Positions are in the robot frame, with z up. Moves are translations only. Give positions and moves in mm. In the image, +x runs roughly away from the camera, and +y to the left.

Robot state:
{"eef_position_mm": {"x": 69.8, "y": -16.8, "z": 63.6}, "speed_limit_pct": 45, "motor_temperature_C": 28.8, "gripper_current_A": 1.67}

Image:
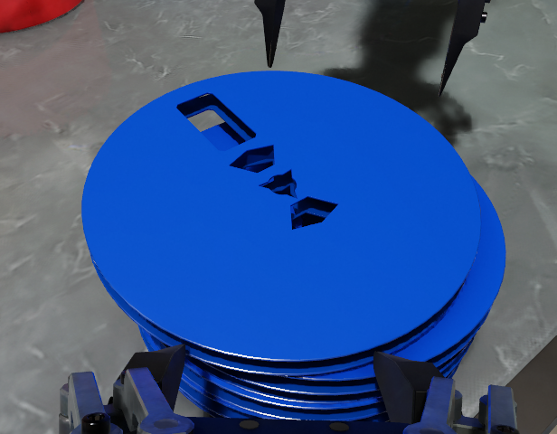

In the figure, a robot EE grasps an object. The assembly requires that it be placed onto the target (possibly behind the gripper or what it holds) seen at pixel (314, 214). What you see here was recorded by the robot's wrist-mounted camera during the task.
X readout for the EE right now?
69.8

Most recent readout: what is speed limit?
45%

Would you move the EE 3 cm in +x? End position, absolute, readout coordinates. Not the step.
{"x": 99.8, "y": -16.8, "z": 63.6}
